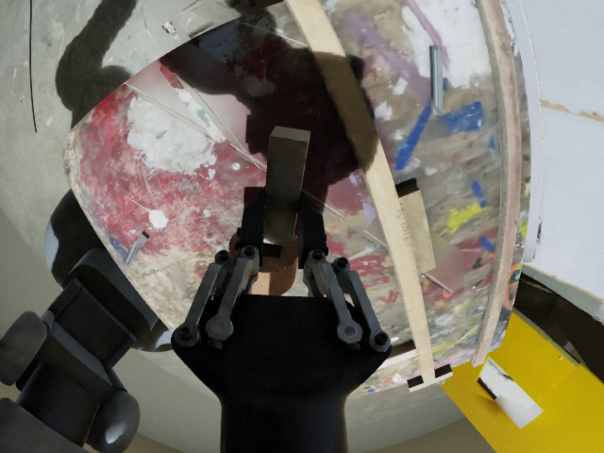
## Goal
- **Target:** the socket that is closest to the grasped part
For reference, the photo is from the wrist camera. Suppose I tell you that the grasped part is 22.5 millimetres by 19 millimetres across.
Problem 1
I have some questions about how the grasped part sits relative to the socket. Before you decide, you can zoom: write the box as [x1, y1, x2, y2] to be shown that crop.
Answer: [200, 110, 380, 290]
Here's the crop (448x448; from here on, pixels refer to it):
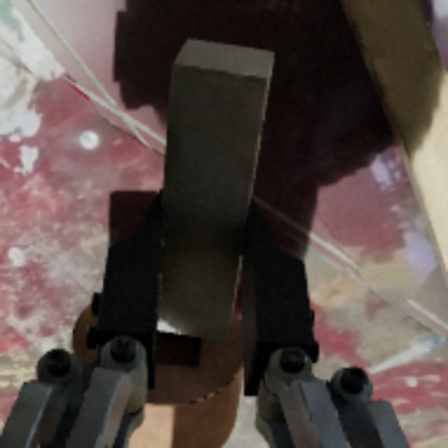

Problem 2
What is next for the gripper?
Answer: Turn the grasped part 6.1° counterclockwise, as seen from its back end. Move the grasped part 11 mm left. Then push it straight in.

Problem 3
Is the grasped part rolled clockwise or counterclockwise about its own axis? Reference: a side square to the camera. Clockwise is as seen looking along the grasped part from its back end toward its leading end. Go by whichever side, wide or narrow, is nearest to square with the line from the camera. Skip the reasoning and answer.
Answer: clockwise

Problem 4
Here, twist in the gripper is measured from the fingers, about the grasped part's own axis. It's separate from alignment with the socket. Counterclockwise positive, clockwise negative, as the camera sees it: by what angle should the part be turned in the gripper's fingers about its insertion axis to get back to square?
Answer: 9.4°

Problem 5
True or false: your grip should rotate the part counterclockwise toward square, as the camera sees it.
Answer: True

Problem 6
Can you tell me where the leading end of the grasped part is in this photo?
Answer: [195, 315]

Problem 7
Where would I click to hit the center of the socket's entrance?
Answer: [159, 337]

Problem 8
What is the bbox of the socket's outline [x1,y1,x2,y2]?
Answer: [113, 308, 203, 367]

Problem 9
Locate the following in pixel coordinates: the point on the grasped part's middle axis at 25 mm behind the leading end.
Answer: [202, 251]

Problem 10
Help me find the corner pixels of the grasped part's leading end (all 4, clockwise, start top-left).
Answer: [166, 290], [235, 302], [227, 342], [154, 329]

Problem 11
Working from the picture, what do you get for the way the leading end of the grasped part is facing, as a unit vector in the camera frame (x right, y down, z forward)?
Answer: [-0.13, 0.76, 0.64]

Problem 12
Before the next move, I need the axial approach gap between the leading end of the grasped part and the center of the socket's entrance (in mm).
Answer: 12

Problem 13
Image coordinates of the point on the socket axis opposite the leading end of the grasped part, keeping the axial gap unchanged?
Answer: [160, 310]

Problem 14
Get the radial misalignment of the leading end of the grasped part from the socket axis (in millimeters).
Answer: 11
